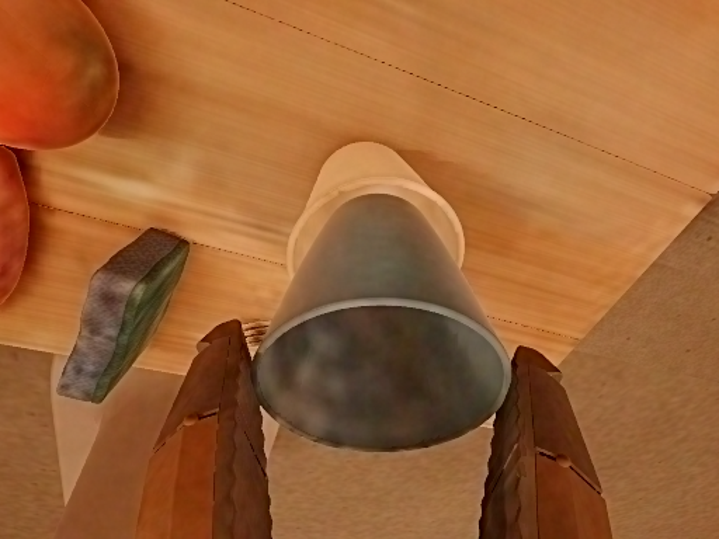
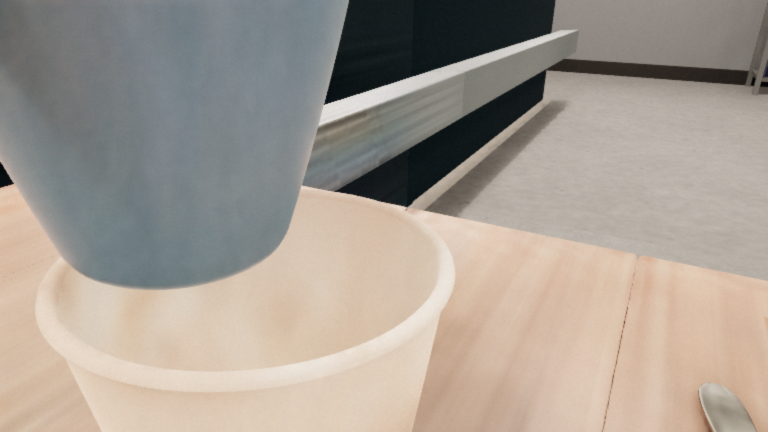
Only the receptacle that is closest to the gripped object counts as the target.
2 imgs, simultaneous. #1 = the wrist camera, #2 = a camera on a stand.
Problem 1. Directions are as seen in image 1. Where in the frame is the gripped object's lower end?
(376, 237)
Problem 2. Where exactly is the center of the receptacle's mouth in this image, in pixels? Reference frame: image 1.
(376, 263)
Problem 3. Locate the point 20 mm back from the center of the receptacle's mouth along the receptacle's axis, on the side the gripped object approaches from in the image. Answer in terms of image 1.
(380, 288)
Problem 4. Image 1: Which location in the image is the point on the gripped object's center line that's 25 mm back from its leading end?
(377, 272)
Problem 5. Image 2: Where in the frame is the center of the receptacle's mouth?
(259, 252)
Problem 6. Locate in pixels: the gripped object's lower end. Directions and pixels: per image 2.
(181, 231)
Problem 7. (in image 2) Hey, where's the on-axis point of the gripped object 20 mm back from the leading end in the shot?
(171, 150)
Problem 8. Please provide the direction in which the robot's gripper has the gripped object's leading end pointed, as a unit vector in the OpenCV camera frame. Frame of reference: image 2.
[-0.08, 0.87, 0.48]
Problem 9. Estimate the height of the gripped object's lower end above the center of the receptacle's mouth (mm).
4.4
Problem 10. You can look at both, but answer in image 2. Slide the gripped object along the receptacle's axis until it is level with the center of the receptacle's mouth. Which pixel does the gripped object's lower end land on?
(183, 248)
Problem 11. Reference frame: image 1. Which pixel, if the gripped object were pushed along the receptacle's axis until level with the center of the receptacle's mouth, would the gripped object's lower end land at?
(375, 232)
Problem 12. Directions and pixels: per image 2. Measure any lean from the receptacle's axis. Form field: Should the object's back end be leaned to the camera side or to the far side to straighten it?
The back end should be leaned 6.6° to the far side.
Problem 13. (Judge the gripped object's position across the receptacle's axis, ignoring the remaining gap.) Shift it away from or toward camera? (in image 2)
Toward
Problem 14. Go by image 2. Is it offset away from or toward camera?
Away
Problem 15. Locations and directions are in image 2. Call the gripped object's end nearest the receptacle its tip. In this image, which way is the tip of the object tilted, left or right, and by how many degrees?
Left, 1.7 degrees
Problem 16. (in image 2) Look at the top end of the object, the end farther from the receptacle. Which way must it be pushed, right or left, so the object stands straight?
Left
